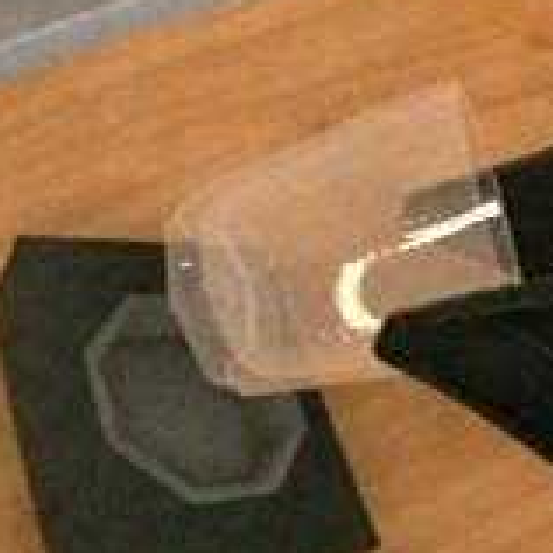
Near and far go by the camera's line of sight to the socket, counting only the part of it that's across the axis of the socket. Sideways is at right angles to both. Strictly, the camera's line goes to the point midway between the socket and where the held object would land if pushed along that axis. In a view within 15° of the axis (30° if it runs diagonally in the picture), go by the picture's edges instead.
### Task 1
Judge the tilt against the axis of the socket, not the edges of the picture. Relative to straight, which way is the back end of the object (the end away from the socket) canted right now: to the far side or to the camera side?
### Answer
Far side
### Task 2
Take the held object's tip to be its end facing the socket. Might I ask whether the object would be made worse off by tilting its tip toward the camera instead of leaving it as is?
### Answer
Yes
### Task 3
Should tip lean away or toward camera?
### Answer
away
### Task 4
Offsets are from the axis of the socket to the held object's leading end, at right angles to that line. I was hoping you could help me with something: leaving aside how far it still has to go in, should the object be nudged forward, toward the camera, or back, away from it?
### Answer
forward
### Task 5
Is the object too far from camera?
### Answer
Yes
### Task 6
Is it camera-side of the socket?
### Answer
No.
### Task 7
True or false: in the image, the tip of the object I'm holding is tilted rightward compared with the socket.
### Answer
False
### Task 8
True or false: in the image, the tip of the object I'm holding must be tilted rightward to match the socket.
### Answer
True
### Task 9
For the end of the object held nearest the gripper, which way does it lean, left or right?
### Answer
right
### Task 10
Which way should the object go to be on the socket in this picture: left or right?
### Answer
right
